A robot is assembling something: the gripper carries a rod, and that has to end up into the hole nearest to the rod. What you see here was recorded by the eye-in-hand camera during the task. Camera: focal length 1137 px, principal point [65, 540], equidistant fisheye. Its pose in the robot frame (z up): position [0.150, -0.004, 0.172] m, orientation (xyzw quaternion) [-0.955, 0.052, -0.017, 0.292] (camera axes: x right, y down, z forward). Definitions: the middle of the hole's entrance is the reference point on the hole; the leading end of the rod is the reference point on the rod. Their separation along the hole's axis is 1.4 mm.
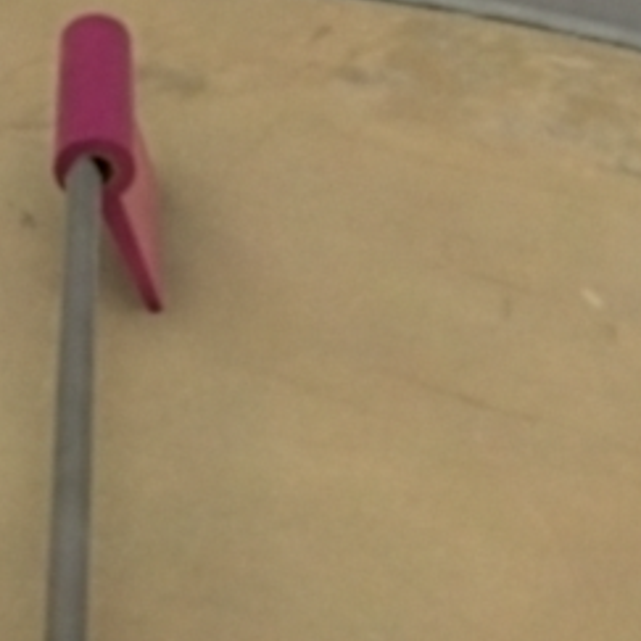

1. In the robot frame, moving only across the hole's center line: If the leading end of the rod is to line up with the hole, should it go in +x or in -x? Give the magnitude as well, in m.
0.0022 m +x
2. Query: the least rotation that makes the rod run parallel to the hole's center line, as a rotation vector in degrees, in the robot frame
[0, 0, 1]
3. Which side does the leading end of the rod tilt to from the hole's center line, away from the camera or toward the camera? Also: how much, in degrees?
0.4° toward
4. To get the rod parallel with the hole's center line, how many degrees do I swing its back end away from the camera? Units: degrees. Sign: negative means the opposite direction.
-0.4
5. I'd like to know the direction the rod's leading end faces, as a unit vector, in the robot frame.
[0.14, 0.99, 0.01]
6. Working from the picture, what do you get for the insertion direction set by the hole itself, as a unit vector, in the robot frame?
[0.13, 0.99, 0.00]
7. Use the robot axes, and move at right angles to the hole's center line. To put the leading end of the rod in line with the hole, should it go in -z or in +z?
-z
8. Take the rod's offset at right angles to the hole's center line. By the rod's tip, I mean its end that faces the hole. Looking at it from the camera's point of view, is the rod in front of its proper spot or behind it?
front
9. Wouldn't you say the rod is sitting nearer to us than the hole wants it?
Yes
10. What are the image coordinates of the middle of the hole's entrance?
[94, 171]
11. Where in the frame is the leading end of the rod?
[84, 159]
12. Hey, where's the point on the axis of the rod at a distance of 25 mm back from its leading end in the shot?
[81, 239]
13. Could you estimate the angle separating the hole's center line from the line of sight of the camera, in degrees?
37.4
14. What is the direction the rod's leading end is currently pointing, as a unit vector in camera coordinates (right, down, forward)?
[0.03, -0.83, 0.55]
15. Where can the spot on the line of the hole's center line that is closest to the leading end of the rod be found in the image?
[94, 175]
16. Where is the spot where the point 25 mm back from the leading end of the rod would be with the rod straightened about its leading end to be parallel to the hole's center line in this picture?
[82, 238]
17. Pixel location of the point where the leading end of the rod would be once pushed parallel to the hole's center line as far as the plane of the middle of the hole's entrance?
[84, 155]
